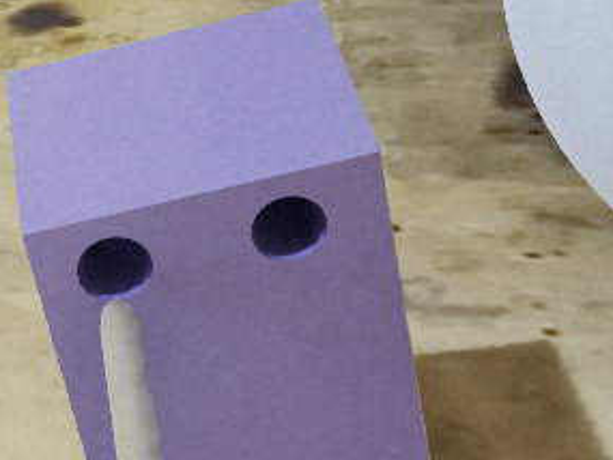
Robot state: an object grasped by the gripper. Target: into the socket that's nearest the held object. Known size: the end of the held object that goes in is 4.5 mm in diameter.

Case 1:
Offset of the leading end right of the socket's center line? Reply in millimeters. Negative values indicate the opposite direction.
-0.6
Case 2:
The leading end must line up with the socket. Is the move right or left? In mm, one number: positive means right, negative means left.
0.6
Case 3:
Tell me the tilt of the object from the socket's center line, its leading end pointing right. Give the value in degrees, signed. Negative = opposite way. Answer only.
0.1
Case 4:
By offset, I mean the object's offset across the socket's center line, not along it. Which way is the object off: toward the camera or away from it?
Toward the camera, 4.6 mm.
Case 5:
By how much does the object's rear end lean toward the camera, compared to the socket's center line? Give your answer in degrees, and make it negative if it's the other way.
12.1
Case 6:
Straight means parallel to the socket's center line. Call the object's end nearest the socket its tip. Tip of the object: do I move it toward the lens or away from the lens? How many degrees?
Toward the lens, 12.1°
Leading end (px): (115,303)
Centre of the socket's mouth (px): (114,269)
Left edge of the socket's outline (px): (76,275)
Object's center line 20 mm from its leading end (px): (126,370)
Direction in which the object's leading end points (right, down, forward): [0.03, -0.37, 0.93]
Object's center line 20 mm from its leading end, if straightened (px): (132,402)
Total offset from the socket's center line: 4.7 mm
